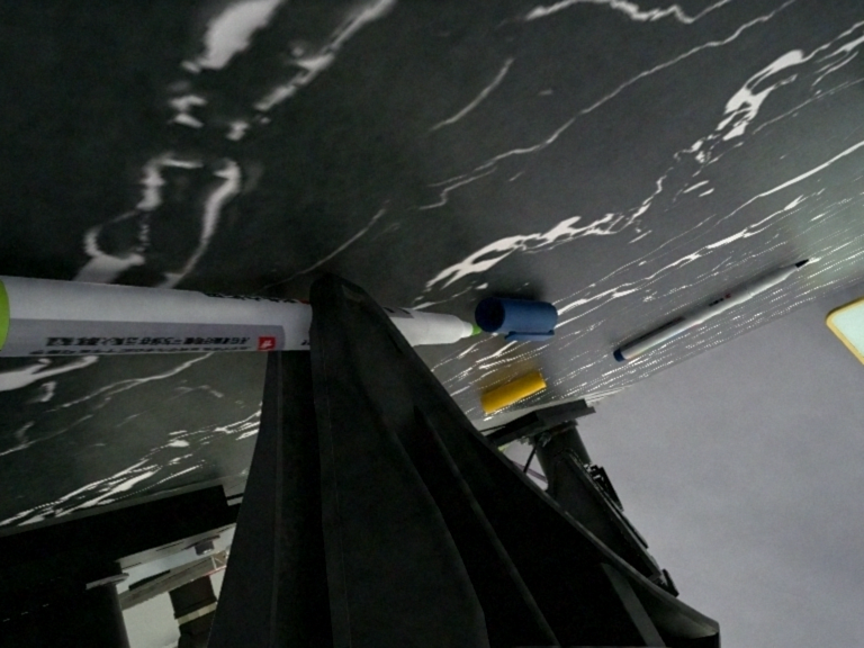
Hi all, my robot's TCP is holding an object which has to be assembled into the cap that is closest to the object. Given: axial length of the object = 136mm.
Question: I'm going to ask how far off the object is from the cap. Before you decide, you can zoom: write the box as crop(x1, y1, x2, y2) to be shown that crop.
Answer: crop(430, 270, 550, 390)
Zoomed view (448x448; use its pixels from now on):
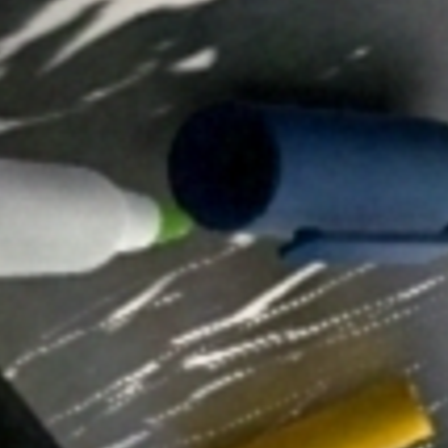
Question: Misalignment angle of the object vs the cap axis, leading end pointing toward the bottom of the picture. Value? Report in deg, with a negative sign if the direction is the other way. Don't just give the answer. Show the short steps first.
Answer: Leading end at (186, 222)
20 mm back along its center line: (54, 219)
If it were straight, that would be at (54, 220)
The difference has a component of 1.1 px toward the top of the picture
At about 13.45 px/mm, that's 1.1 / 13.45 = 0.1 mm
Its back end leans asin(0.1 / 20) = 0° that way
Answer: 0
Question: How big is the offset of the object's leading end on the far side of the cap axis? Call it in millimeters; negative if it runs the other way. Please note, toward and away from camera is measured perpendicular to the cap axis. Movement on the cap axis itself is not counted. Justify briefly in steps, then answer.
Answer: Leading end at (186, 222), cap at (223, 167)
Gap along the axis ≈ 2.2 mm
Pushed straight in, it lands at (199, 223)
Its miss has a component of 21.4 px further from the camera
Scale that way ≈ 10.72 px/mm
Offset = 21.4 / 10.72 = 2.0 mm
Answer: +2.0
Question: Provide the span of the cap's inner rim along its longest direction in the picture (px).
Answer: 114 px
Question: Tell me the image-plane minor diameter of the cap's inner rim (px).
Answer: 100 px
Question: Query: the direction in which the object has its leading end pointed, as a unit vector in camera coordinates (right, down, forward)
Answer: [0.55, 0.02, 0.83]
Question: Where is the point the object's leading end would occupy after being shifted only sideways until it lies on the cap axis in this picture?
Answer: (209, 166)
